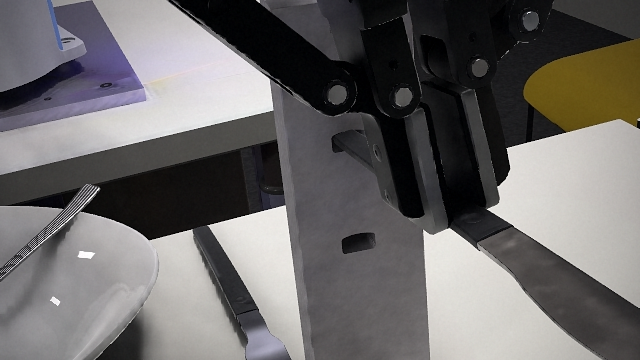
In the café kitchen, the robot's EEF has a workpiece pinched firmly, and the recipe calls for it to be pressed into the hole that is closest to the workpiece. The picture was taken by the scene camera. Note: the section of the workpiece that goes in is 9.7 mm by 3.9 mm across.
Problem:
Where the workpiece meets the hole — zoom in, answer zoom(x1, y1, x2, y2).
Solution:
zoom(300, 80, 400, 180)
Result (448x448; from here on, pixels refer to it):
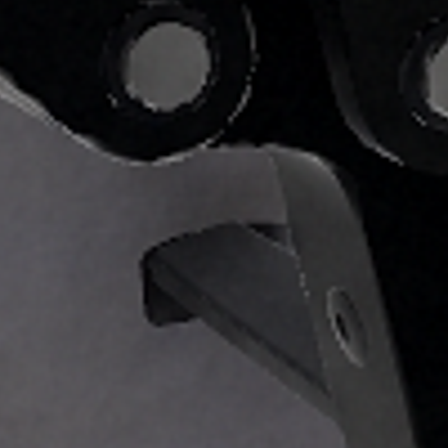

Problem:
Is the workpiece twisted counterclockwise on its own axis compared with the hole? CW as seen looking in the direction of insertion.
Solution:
Yes

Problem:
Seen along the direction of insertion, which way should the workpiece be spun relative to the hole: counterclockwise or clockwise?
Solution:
It should be spun clockwise.

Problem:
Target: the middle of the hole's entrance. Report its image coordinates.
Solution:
[221, 270]

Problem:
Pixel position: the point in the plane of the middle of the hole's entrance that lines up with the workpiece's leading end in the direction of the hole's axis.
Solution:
[185, 238]

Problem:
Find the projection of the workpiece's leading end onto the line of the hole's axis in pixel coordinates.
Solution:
[228, 280]

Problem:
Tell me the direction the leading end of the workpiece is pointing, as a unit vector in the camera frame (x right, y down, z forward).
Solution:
[-0.35, -0.29, 0.89]

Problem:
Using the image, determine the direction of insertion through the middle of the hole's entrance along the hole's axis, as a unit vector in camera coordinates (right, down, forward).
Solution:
[-0.22, -0.41, 0.89]

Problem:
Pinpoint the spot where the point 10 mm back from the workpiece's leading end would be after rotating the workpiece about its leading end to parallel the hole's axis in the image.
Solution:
[222, 292]

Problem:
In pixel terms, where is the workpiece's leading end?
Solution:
[192, 248]

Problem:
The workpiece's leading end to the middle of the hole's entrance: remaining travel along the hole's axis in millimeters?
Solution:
2 mm

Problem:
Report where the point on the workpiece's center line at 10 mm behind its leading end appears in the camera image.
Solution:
[236, 278]

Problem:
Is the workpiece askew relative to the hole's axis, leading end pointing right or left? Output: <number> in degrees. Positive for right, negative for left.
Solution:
-7

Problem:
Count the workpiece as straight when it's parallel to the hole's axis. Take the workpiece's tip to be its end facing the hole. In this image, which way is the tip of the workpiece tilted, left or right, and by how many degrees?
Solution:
Left, 7 degrees

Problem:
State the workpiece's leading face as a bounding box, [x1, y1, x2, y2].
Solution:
[144, 217, 240, 282]

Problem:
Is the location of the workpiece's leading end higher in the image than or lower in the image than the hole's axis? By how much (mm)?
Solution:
3 mm higher

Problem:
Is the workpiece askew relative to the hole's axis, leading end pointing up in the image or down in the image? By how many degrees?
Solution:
6° down

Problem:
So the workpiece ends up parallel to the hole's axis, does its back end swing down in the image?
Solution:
Yes
